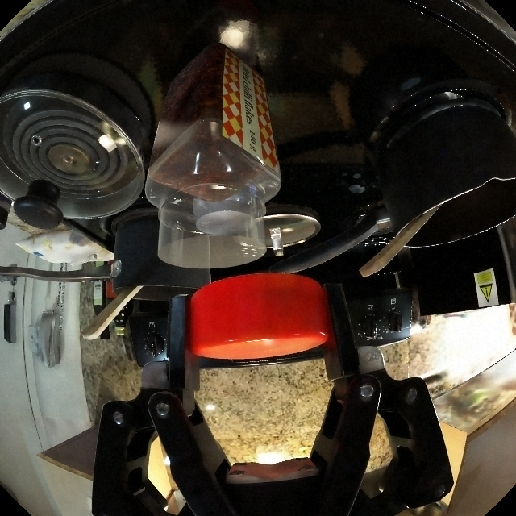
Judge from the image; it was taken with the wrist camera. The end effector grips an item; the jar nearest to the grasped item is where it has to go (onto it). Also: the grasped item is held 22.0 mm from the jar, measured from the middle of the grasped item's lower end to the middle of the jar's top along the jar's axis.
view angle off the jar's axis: 73°

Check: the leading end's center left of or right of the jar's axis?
right
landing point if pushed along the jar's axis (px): (252, 251)
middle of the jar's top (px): (212, 255)
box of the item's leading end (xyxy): [191, 271, 321, 317]

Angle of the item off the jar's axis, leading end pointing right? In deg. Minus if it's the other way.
2

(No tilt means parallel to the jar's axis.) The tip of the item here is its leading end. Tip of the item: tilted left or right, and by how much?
Right by 2°
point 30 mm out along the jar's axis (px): (215, 321)
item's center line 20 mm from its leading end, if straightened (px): (260, 346)
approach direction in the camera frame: [-0.09, -0.96, 0.26]
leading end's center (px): (256, 300)
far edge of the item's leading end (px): (253, 317)
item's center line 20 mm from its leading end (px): (260, 345)

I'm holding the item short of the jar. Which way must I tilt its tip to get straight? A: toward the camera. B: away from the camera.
A

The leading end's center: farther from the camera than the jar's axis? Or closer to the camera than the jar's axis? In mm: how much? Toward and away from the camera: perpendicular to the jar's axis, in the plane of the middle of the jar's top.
closer, 3 mm

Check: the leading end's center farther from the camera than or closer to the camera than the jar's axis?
closer
